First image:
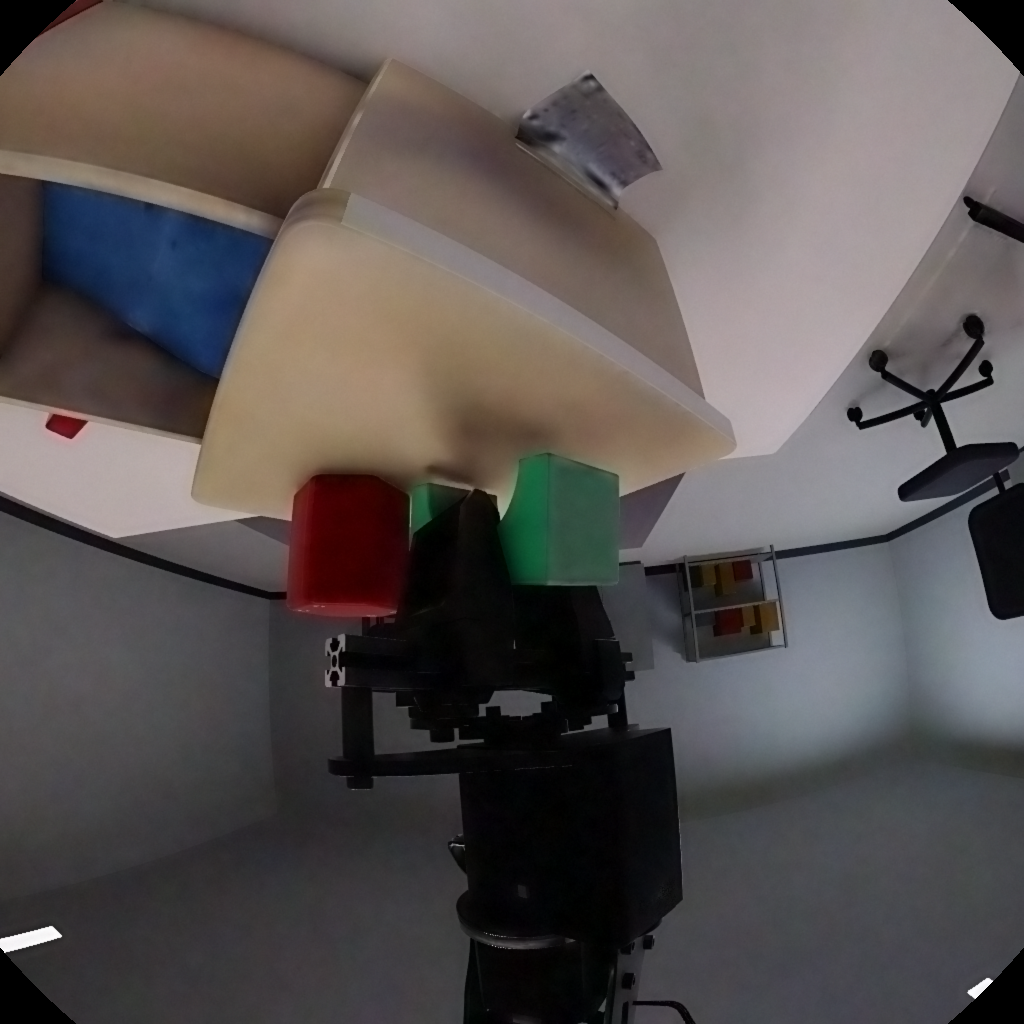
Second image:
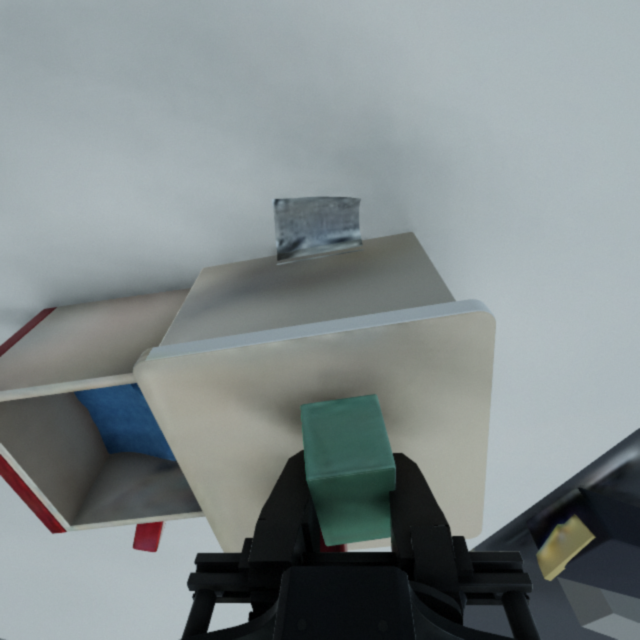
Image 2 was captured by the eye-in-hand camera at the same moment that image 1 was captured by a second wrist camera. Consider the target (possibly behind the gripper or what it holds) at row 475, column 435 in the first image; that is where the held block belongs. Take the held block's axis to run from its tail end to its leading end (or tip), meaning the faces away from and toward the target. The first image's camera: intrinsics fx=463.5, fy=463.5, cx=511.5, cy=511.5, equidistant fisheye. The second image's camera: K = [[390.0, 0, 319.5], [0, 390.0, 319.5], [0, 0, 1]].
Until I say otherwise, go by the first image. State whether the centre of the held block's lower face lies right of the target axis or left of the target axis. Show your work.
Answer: Leading end at [507, 479], target at [435, 475]
Gap along the axis ≈ 9.2 mm
Pushed straight on, it lands at [505, 451]
Its miss has a component of 70.5 px right
Scale that way ≈ 3.18 px/mm
Offset = 70.5 / 3.18 = 22.2 mm
Final answer: Right
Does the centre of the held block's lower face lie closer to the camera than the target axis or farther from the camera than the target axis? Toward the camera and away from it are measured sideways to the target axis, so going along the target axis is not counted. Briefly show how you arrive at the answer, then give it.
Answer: The first image: leading end at [507, 479], target at [435, 475]
The second image: leading end at [343, 439], target at [334, 465]
Let g be the gap along the axis, d the offset away from the first image's camera, and s the offset to the right in the first image
s ≈ 22.2 mm
In the first image it looks 1.0 mm out along the axis: 0.92 g + 0.39 d - 0.03 s = 1.0
In the second image it looks 4.6 mm across the axis (right is positive): 0.68 d + 0.73 s = 4.6
Solving: g = 9.0 mm, d = -17.1 mm
Final answer: Closer
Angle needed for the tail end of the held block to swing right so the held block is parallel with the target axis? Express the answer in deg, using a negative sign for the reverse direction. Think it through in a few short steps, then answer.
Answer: Leading end at [507, 479]
20 mm back along its center line: [505, 548]
If it were straight, that would be at [510, 546]
The difference has a component of 4.4 px left
At about 3.55 px/mm, that's 4.4 / 3.55 = 1.2 mm
Its tail end leans asin(1.2 / 20) = 3° that way, so its leading end points right
Final answer: +3
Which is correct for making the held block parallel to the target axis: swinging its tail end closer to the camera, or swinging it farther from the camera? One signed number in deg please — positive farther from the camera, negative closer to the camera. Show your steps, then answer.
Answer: Leading end at [507, 479]
20 mm back along its center line: [505, 548]
If it were straight, that would be at [510, 546]
The difference has a component of 3.1 px farther from the camera
At about 0.9 px/mm, that's 3.1 / 0.9 = 3.4 mm
Its tail end leans asin(3.4 / 20) = 10° that way, so its leading end points closer to the camera
Final answer: -10
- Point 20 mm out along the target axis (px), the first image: [435, 533]
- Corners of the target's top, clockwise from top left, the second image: [121, 359], [506, 307], [481, 538], [228, 562]
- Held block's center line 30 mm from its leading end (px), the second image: [354, 511]
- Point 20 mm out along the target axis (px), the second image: [336, 503]
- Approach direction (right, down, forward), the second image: [-0.01, -0.52, 0.86]
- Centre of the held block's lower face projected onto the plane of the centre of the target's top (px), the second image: [342, 423]
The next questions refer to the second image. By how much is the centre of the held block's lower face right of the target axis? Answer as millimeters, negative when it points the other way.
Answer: +5.0
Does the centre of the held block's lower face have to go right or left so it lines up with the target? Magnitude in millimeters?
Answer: Left, 5.0 mm
